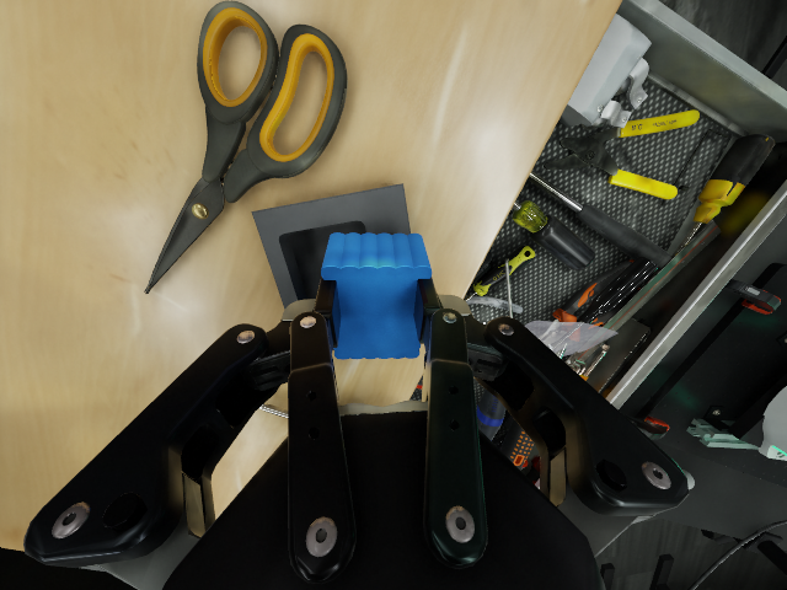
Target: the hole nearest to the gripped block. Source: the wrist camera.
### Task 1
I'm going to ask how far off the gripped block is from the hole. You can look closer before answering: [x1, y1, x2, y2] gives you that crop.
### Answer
[190, 160, 540, 510]
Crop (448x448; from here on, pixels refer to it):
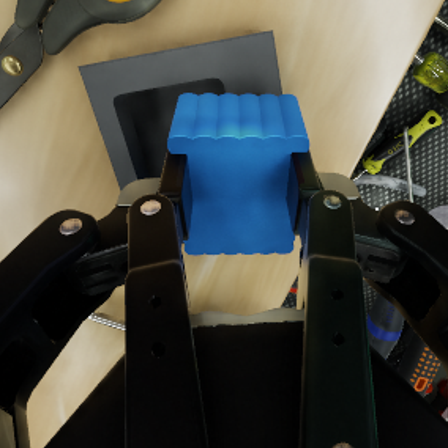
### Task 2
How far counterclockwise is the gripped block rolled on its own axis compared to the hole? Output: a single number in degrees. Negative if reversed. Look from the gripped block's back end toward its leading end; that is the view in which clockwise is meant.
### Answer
-11
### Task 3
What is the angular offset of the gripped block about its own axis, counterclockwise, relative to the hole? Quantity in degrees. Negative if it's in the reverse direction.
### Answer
-11
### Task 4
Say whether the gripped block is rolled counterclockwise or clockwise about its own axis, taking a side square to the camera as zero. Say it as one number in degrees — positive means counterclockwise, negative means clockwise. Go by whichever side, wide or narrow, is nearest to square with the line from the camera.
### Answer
-2
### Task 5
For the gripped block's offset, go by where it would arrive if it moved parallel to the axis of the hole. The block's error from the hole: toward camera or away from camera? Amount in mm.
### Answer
Toward camera, 11.0 mm.
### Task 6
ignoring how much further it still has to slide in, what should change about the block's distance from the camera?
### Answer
make it farther
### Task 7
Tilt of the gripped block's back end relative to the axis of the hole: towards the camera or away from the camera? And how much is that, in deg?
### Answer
20 degrees away
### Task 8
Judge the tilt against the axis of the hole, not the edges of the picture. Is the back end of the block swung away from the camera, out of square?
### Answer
Yes
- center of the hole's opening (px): [185, 157]
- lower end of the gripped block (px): [239, 157]
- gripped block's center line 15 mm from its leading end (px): [240, 181]
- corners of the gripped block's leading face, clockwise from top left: [176, 92], [299, 92], [285, 206], [191, 208]
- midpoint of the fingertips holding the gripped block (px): [238, 143]
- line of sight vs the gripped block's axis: 39 degrees
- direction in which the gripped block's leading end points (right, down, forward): [-0.07, -0.66, 0.75]
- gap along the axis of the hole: 13.4 mm
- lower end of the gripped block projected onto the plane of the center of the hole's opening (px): [239, 149]
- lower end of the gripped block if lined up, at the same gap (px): [180, 166]
